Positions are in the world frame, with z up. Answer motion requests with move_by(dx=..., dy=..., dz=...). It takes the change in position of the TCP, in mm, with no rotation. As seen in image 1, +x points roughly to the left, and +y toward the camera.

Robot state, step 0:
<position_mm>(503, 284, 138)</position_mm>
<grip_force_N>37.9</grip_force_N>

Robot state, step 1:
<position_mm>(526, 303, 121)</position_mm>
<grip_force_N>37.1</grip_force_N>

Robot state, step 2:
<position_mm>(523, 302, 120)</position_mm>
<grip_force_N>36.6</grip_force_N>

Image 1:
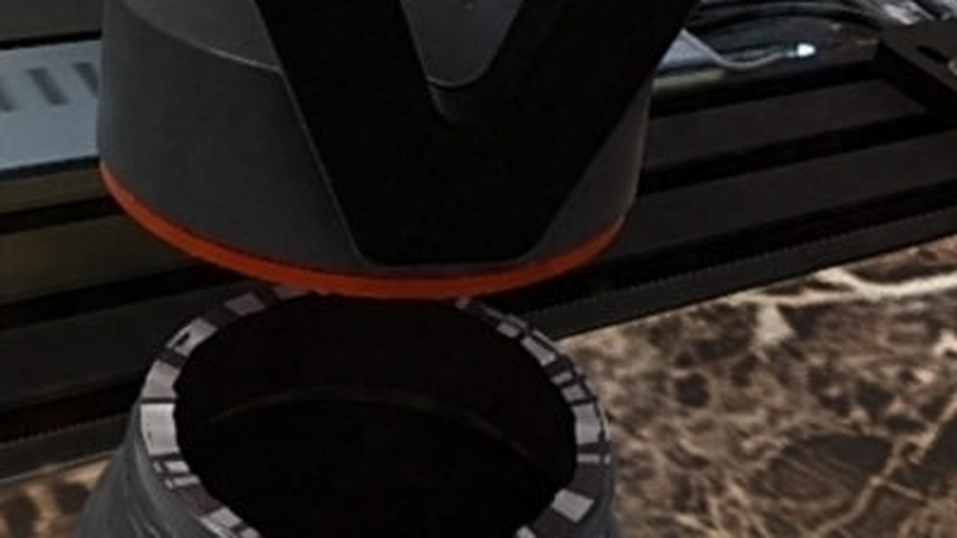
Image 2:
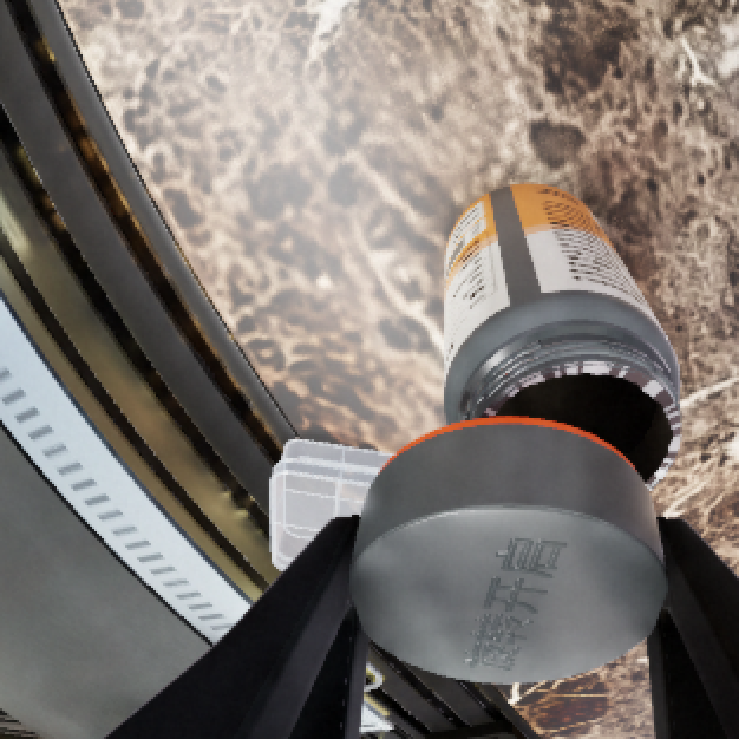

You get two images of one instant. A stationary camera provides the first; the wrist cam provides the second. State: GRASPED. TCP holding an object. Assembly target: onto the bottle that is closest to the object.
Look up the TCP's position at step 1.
(526, 303, 121)
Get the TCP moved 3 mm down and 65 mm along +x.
move_by(dx=65, dy=0, dz=-3)
